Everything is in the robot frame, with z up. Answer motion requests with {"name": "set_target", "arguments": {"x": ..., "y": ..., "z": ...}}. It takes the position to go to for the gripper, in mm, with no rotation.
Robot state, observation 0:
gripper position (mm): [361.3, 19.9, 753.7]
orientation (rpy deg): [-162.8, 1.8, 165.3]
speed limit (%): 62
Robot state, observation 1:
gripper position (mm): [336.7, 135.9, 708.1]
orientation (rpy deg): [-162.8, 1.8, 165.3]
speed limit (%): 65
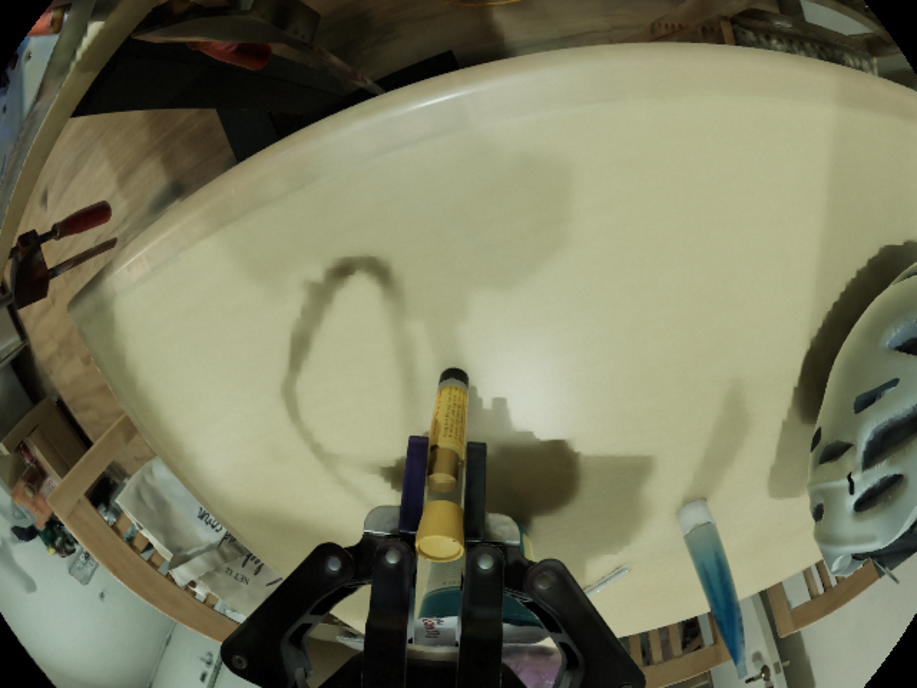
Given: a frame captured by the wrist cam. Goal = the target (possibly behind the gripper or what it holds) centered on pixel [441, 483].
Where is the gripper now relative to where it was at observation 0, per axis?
[-24.6, 116.0, -45.6]
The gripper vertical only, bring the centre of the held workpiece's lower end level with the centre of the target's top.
{"name": "set_target", "arguments": {"x": 336.7, "y": 135.9, "z": 694.7}}
